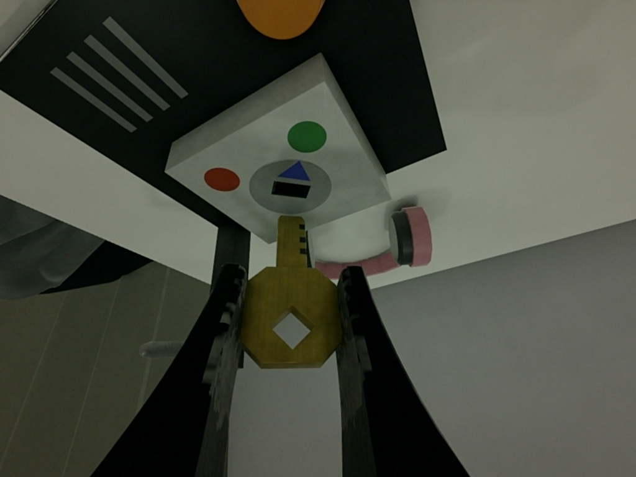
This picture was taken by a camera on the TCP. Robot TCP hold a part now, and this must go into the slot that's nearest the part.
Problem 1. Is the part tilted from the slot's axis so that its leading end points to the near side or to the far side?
Far side
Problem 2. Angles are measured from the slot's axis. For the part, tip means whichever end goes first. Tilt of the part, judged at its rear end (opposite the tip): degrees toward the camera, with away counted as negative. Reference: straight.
7°
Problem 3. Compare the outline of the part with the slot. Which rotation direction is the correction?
Clockwise
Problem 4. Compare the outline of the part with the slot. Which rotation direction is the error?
Counterclockwise
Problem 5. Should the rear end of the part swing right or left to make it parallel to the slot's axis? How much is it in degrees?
1° right
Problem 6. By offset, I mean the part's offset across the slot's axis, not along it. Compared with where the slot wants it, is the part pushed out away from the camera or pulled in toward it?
Pushed out
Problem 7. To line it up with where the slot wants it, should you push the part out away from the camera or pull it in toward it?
Pull in
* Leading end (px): (290, 217)
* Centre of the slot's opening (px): (290, 190)
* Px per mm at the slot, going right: 2.7
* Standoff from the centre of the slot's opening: 6 mm
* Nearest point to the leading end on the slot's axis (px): (291, 204)
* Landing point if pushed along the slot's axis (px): (290, 203)
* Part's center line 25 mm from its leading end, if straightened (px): (292, 278)
